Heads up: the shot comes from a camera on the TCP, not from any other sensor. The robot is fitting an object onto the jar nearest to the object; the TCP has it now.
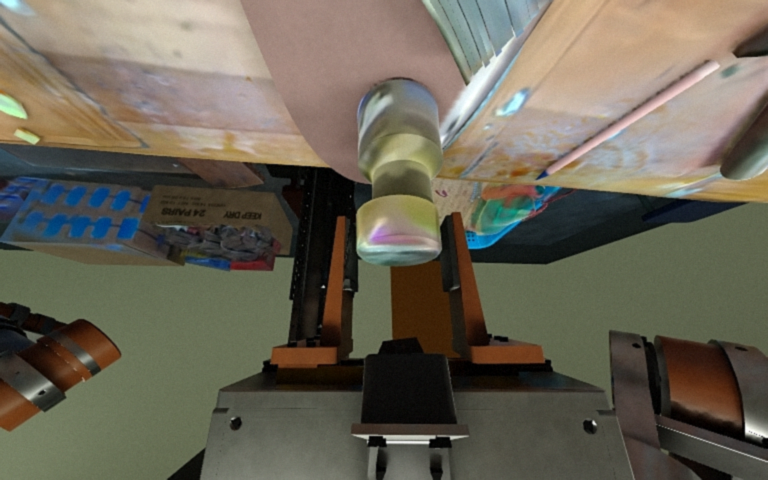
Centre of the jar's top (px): [402, 208]
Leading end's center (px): [397, 218]
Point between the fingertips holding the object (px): [398, 225]
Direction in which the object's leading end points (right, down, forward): [-0.01, -0.93, 0.37]
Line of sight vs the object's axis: 62.8 degrees
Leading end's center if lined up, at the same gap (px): [403, 223]
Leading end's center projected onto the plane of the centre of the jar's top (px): [396, 202]
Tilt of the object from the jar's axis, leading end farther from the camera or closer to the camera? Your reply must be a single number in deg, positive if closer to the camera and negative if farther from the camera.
-0.2
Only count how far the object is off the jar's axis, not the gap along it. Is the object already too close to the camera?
Yes
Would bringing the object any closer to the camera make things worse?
Yes
